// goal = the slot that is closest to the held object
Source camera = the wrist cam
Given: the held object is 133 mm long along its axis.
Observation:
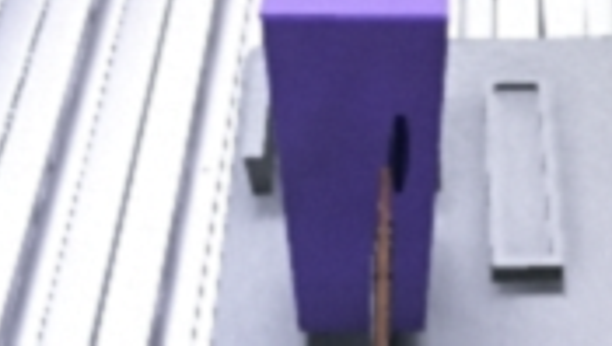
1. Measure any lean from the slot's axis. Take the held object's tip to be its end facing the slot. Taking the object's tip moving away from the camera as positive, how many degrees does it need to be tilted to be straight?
-21°
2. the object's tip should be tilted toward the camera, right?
yes
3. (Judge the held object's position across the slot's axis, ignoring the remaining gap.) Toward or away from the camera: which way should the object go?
Away from the camera
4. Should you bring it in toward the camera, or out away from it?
Out away from it
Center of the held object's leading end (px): (384, 231)
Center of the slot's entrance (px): (398, 156)
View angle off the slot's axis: 61°
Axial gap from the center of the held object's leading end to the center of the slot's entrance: 16.9 mm
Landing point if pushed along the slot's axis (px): (386, 148)
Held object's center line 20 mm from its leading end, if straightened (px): (382, 341)
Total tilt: 21°
